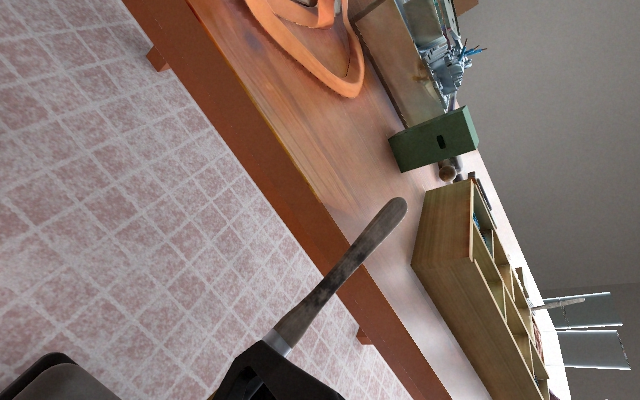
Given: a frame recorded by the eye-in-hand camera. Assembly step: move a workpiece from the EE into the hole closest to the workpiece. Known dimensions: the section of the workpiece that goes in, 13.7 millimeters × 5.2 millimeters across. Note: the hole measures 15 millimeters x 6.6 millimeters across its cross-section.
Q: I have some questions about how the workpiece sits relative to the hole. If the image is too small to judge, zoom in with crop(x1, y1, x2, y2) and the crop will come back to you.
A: crop(290, 100, 500, 310)
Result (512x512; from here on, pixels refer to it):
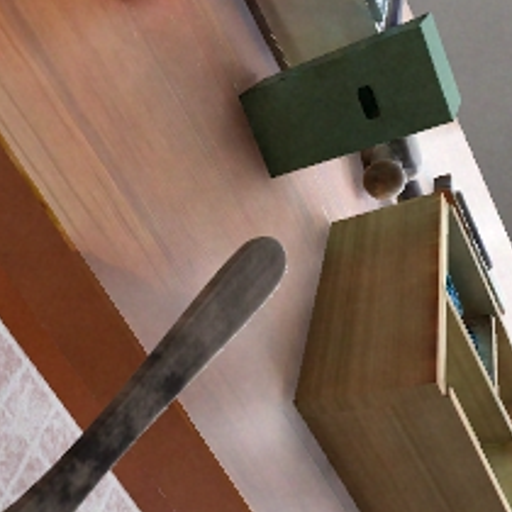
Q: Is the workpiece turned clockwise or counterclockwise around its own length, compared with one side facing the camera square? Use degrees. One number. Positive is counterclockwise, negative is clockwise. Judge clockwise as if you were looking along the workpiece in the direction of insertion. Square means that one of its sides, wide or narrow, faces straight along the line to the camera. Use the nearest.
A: -28
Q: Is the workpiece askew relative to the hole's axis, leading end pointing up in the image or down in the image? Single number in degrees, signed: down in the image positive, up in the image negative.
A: -20
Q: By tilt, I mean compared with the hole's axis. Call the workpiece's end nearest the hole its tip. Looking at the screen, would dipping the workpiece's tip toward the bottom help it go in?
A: Yes
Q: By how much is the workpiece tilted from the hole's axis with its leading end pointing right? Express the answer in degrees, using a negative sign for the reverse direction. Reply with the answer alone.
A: 14
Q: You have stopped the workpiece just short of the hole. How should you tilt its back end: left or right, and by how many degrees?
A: Right, 14°
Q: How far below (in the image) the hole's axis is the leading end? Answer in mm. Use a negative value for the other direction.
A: -3.8
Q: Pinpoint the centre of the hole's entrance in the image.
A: (368, 102)
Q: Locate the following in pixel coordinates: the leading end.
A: (277, 246)
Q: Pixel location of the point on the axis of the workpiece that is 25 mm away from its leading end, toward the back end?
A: (220, 310)
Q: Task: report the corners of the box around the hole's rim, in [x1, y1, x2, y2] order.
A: [357, 85, 379, 119]
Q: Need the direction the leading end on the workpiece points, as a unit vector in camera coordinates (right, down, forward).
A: [0.66, -0.60, 0.46]
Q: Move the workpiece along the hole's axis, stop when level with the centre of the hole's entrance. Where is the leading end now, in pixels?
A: (385, 95)
